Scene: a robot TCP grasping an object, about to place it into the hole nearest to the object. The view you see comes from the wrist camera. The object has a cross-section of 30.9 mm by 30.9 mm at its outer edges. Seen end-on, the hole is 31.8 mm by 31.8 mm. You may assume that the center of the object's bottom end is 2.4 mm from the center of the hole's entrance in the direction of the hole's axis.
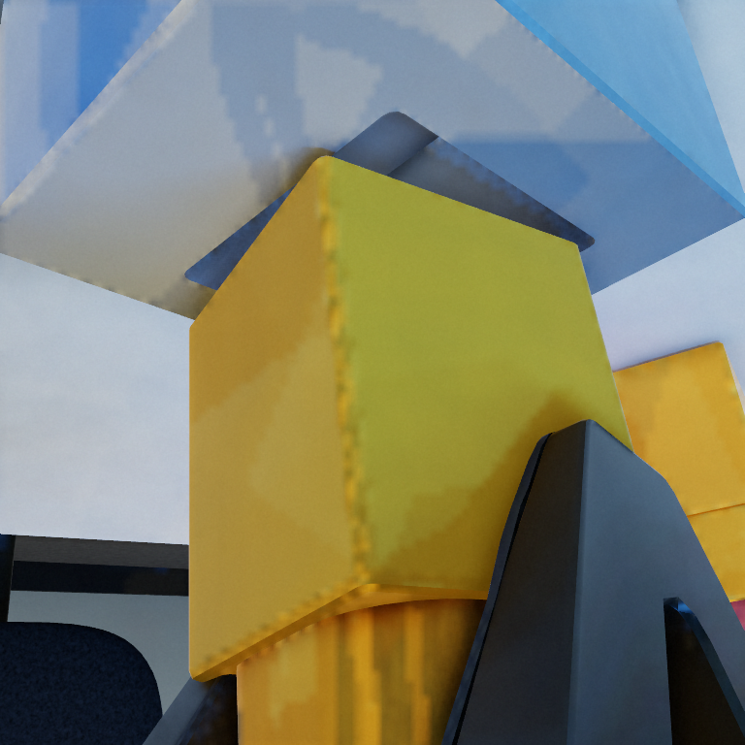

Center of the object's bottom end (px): (376, 287)
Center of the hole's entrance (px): (391, 258)
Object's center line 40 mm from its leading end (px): (427, 676)
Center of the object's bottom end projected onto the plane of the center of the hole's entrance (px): (374, 268)
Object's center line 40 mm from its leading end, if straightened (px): (420, 680)
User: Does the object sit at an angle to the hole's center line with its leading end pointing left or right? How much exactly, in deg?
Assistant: Left, 0.9°
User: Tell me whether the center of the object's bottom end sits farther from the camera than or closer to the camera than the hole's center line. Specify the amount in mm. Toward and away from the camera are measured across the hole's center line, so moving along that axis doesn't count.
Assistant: Farther, 2 mm
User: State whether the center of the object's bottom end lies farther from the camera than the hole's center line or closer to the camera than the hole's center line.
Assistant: Farther
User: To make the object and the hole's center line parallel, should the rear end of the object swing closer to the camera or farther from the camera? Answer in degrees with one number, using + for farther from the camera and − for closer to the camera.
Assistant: 2.8
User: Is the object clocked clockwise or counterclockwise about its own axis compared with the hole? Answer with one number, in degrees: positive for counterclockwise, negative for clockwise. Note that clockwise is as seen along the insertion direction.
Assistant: 12.2
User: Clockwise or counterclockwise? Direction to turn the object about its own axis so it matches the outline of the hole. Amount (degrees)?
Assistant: Clockwise, 12.2°
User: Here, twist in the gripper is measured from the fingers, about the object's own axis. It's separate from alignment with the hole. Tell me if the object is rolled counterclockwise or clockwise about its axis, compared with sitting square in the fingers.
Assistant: Counterclockwise
